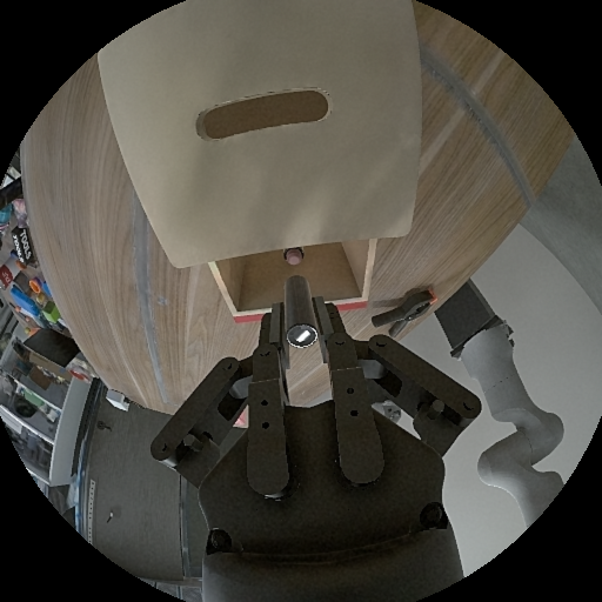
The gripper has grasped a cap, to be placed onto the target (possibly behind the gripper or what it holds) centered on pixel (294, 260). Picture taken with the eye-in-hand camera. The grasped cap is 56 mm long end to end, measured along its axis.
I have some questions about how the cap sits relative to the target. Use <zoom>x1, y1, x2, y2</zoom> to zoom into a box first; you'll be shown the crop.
<zoom>210, 220, 330, 340</zoom>
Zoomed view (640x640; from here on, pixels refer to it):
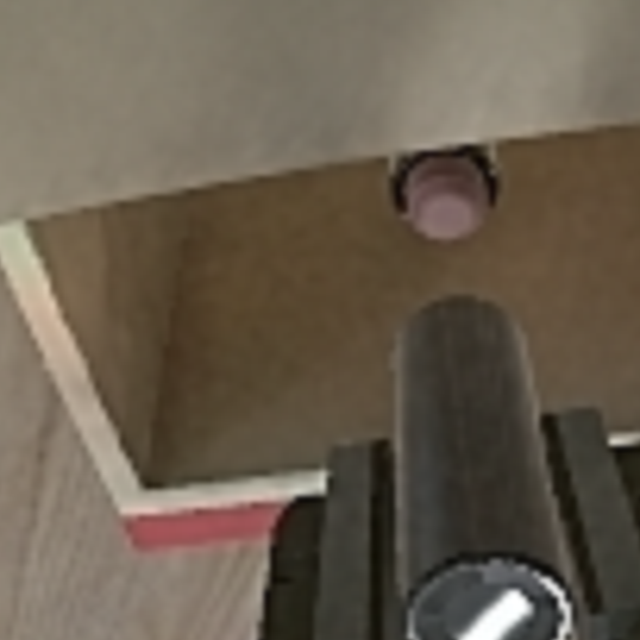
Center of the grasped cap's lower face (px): (460, 354)
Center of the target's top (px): (447, 217)
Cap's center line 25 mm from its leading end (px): (470, 453)
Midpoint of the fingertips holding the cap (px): (478, 523)
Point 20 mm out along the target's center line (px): (454, 309)
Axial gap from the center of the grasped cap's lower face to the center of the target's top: 12.6 mm
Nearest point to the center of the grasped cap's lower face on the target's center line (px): (451, 273)
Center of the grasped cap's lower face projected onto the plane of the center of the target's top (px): (455, 297)
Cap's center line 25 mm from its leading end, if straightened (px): (470, 488)
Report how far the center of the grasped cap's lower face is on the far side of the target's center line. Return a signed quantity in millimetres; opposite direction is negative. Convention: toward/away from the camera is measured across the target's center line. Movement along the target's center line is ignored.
14.8
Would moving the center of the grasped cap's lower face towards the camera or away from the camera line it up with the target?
Towards
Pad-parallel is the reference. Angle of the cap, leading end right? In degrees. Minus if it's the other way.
0.2
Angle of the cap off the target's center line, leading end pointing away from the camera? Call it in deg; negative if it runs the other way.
13.5
